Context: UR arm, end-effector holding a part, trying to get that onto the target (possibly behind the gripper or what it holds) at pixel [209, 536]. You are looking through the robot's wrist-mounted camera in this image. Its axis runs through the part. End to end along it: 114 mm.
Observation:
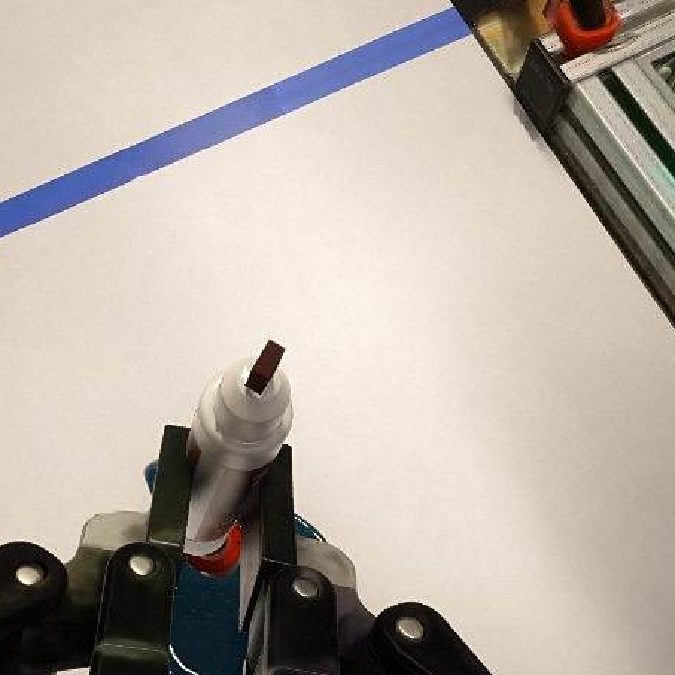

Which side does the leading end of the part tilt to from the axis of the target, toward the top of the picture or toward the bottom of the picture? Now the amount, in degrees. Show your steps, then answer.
Leading end at (197, 523)
50 mm back along its center line: (219, 473)
If it were straight, that would be at (173, 470)
The difference has a component of 2.6 px toward the bottom of the picture
At about 4.26 px/mm, that's 2.6 / 4.26 = 0.6 mm
Its top leans asin(0.6 / 50) = 1° that way, so its leading end points toward the top of the picture
Final answer: 1 degree up
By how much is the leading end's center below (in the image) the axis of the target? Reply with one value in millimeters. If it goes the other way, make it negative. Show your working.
Leading end at (197, 523), target at (209, 536)
Gap along the axis ≈ 2.1 mm
Pushed straight on, it lands at (198, 525)
Its miss has a component of 11.0 px toward the top of the picture
Scale that way ≈ 3.45 px/mm
Offset = 11.0 / 3.45 = 3.2 mm
Final answer: -3.2
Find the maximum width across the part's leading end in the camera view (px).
65
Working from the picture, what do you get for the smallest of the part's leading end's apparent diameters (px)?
62
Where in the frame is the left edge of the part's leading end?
(165, 523)
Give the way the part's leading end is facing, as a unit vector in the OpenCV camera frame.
[-0.10, 0.25, 0.96]
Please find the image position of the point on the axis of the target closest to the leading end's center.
(209, 534)
